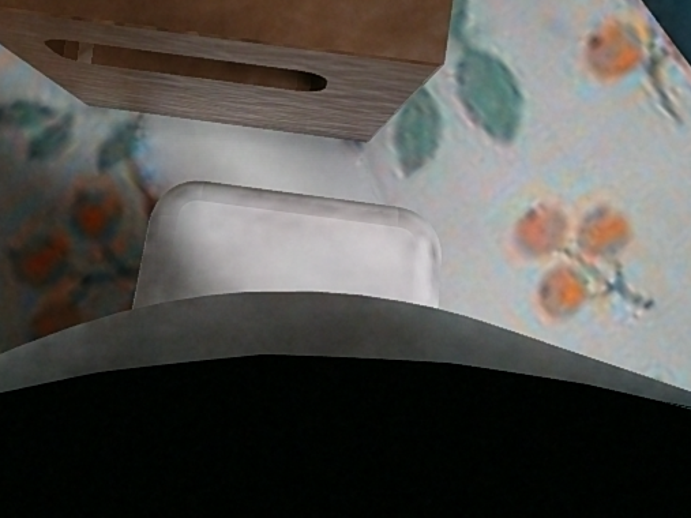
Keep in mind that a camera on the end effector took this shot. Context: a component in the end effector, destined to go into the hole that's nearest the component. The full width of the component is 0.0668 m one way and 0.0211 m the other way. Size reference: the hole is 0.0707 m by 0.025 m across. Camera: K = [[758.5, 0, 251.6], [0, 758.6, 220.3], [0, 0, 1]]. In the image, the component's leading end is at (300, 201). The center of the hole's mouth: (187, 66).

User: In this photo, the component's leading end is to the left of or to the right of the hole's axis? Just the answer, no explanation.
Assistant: right

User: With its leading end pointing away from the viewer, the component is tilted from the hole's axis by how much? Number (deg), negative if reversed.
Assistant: +19.1

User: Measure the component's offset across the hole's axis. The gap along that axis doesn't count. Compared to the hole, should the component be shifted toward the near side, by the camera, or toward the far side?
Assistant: Toward the far side, 12.8 mm.

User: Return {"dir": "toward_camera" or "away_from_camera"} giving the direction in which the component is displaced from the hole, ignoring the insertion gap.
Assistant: {"dir": "toward_camera"}

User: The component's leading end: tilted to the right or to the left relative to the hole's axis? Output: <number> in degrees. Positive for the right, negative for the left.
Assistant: +1.1

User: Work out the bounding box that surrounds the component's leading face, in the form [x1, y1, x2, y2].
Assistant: [185, 176, 416, 224]

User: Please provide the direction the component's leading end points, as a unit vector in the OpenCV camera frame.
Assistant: [0.14, -0.93, 0.34]

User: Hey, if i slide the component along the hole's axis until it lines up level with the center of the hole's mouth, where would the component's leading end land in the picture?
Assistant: (317, 74)

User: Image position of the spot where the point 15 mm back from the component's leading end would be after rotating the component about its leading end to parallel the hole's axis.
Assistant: (291, 264)
